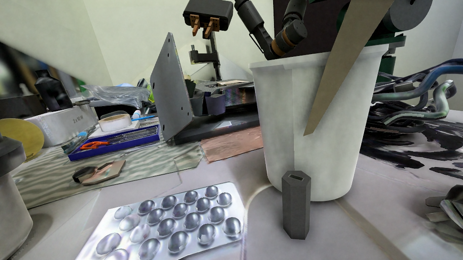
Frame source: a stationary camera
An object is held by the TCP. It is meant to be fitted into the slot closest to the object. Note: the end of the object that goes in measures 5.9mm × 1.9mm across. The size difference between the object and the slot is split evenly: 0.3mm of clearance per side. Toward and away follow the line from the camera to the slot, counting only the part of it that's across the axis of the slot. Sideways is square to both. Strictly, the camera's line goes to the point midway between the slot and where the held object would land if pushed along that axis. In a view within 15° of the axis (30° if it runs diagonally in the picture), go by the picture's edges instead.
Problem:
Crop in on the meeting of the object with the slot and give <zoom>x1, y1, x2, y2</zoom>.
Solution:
<zoom>250, 60, 380, 190</zoom>
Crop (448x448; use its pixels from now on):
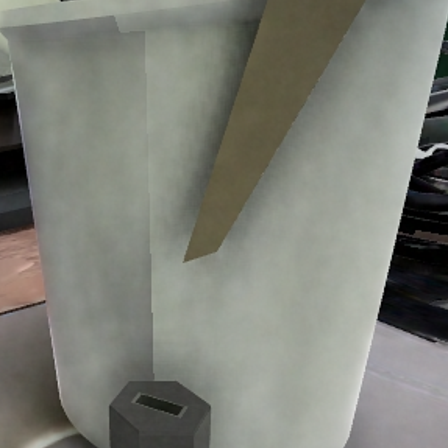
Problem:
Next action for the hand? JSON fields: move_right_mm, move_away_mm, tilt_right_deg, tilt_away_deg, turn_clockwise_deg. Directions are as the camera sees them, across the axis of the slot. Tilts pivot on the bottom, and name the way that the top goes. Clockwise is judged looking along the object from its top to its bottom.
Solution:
{"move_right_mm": -3.9, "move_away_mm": -6.6, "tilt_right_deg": -21, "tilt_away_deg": 9, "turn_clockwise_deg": 4}
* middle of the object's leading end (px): [187, 262]
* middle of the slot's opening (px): [159, 404]
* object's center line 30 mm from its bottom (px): [288, 70]
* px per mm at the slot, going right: 6.9
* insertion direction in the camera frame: [0.13, 0.93, 0.34]
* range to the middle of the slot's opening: 10.2 cm
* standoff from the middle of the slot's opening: 21.5 mm
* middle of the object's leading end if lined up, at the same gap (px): [159, 279]
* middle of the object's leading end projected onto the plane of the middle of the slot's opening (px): [185, 383]
